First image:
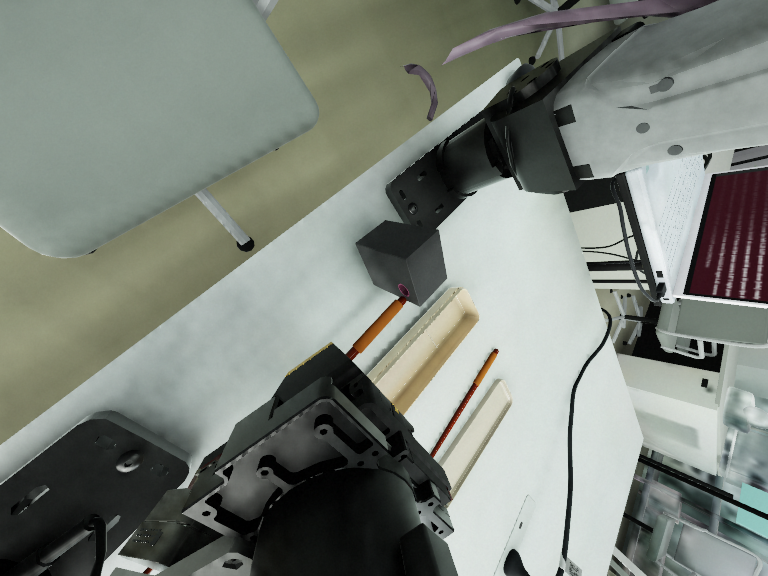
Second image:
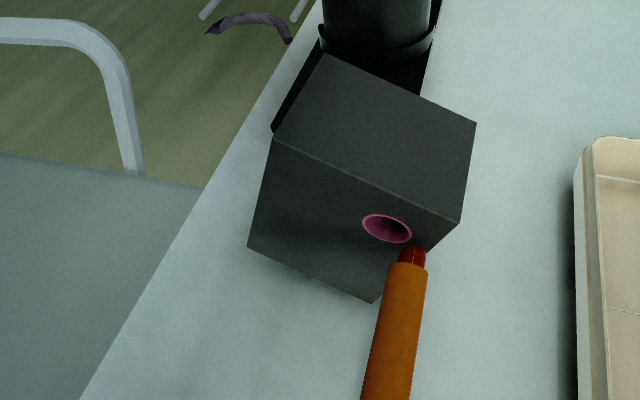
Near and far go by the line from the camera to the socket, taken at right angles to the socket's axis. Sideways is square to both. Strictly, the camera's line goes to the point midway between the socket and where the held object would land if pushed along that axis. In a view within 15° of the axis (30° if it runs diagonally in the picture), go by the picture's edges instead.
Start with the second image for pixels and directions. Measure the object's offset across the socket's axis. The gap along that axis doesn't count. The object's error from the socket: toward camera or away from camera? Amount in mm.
Away from camera, 3.5 mm.
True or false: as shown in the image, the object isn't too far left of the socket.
True
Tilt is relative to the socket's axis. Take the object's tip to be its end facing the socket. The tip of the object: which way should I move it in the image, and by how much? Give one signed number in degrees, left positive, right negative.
-2.0°
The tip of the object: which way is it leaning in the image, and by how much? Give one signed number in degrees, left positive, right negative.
2.0°
